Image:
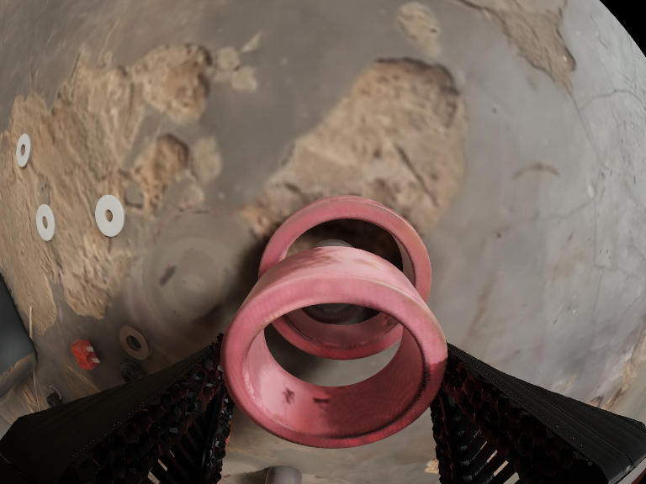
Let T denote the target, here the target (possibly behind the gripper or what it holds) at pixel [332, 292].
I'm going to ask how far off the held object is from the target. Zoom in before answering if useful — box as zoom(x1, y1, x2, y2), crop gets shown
zoom(200, 190, 470, 460)
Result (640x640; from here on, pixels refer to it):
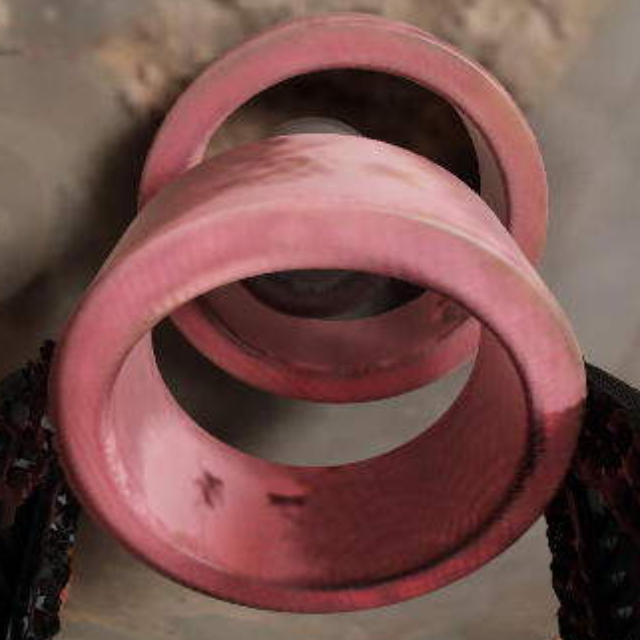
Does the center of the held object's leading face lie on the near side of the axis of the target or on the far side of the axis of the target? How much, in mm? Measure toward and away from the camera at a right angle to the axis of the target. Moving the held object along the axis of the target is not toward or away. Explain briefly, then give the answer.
Leading end at (315, 342), target at (313, 243)
Gap along the axis ≈ 2.6 mm
Pushed straight on, it lands at (315, 333)
Its miss has a component of 91.0 px to the far side
Scale that way ≈ 5.51 px/mm
Offset = 91.0 / 5.51 = 16.5 mm
Answer: Far side, 16.5 mm
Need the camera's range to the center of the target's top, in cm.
10.5 cm
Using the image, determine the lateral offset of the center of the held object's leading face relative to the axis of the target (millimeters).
16.5 mm
